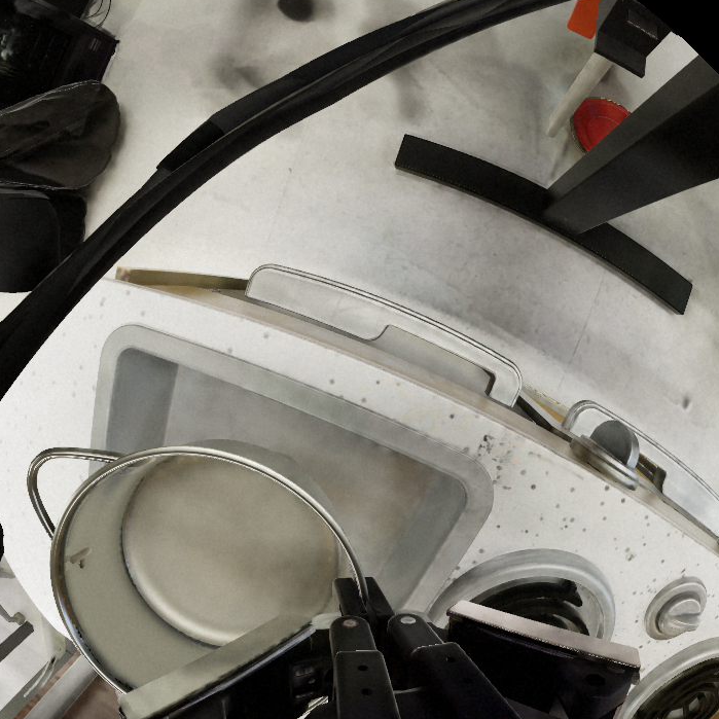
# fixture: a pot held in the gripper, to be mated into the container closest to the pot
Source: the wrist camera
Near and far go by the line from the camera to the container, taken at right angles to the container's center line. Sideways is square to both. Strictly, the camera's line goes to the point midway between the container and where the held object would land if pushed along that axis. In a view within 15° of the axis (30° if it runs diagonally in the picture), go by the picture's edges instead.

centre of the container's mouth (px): (245, 519)
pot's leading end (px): (228, 551)
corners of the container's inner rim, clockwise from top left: (118, 342), (476, 488), (359, 665), (98, 535)
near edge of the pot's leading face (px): (289, 472)
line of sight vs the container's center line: 37°
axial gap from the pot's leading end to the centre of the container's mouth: 48.5 mm
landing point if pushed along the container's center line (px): (262, 509)

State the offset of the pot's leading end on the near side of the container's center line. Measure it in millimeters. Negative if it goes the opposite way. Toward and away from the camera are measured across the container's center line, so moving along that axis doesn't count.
+14.0

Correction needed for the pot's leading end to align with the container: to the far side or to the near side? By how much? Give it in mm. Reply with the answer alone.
far side, 14.0 mm

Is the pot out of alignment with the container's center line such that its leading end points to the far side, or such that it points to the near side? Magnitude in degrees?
far side, 16°

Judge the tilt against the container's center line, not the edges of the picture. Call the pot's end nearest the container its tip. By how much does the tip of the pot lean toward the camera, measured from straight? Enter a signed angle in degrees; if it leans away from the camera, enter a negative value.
-16°

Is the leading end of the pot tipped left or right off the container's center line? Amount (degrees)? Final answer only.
left, 5°

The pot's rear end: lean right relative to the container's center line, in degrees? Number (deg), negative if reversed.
+5
